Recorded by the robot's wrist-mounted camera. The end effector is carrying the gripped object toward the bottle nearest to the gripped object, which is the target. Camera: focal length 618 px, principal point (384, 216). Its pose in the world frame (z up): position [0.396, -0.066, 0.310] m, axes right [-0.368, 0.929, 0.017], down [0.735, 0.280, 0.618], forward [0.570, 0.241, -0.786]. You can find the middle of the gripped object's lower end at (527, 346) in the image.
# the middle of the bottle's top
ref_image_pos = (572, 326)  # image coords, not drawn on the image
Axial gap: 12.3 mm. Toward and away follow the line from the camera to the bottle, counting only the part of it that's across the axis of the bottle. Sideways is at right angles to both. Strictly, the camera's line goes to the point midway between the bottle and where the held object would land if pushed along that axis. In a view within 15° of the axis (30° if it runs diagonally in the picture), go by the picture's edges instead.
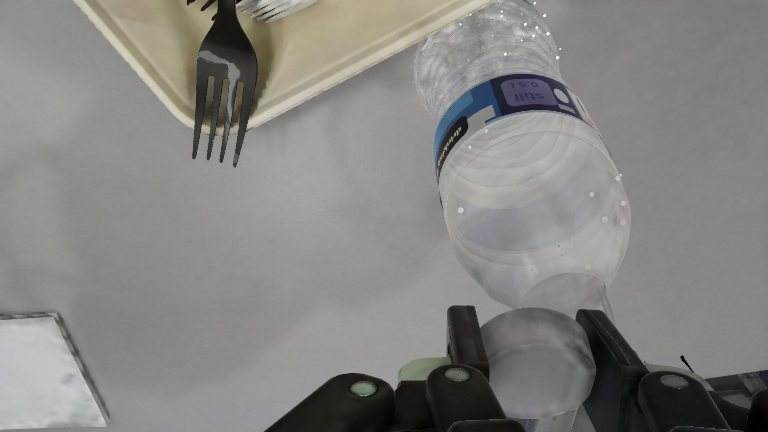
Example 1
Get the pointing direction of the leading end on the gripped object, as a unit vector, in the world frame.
[-0.01, 0.06, -1.00]
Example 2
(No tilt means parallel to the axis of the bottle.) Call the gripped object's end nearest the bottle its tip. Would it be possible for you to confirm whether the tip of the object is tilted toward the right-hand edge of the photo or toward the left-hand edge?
It is tilted toward the right-hand edge.
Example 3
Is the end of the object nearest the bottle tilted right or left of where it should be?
right
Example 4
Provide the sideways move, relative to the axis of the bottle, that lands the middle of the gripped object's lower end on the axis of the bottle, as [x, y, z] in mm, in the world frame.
[0.4, 17.4, 0.0]
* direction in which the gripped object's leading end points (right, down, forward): [0.04, -0.61, 0.79]
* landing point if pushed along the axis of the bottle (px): (518, 310)
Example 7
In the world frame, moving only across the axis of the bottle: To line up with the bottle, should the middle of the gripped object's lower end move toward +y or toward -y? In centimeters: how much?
1.74 cm +y
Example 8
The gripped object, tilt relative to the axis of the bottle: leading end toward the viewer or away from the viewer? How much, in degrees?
2 degrees away
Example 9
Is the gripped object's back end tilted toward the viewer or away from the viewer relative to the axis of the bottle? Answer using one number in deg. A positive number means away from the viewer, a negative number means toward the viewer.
-2
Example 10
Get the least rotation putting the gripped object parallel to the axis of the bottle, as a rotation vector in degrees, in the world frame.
[-3, -1, 0]
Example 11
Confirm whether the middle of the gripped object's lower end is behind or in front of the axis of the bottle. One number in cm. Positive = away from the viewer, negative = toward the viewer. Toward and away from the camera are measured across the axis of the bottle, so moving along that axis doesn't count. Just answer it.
-1.19
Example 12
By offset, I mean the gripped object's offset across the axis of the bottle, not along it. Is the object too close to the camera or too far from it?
Too close
